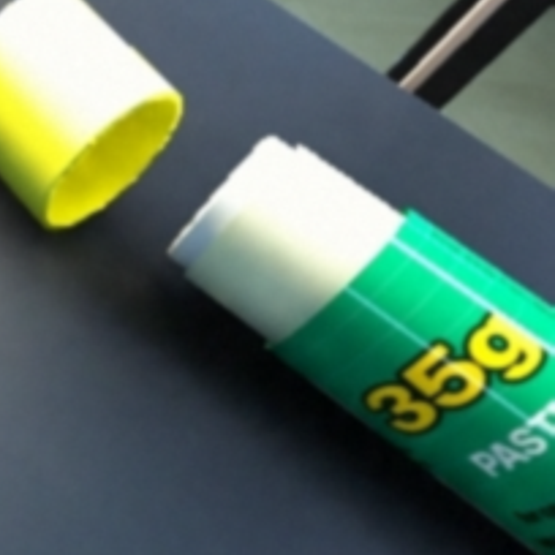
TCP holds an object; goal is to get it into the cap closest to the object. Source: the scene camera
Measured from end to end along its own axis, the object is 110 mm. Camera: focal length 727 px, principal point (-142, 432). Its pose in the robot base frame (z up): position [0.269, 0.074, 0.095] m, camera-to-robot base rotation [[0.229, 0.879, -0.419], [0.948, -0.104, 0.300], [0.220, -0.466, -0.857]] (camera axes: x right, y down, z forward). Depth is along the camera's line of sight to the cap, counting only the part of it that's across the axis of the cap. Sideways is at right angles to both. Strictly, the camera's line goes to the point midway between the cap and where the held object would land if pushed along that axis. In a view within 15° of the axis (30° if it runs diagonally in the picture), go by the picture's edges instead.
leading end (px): (215, 196)
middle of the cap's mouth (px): (110, 166)
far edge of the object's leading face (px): (214, 201)
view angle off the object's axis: 88°
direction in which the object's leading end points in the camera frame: [-0.73, -0.66, 0.18]
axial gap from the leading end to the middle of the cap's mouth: 14 mm
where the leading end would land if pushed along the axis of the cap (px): (162, 142)
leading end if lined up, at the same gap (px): (164, 223)
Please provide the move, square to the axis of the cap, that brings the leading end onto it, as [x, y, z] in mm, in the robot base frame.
[4.7, -12.5, -1.4]
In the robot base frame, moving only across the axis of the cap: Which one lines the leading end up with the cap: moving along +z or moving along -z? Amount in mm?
-z, 1 mm
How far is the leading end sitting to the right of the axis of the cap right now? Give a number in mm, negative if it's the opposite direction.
+9
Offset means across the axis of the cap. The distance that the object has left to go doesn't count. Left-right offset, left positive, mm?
-9 mm
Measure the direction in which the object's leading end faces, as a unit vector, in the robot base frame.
[-0.82, -0.57, -0.01]
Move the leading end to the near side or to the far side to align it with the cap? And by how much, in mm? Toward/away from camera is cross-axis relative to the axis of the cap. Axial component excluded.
near side, 10 mm
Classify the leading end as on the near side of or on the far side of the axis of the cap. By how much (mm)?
far side, 10 mm
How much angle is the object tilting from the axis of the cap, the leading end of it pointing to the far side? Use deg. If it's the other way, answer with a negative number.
-11
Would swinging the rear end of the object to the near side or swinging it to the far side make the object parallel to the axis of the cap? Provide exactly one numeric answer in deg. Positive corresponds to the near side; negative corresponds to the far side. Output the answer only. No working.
+11
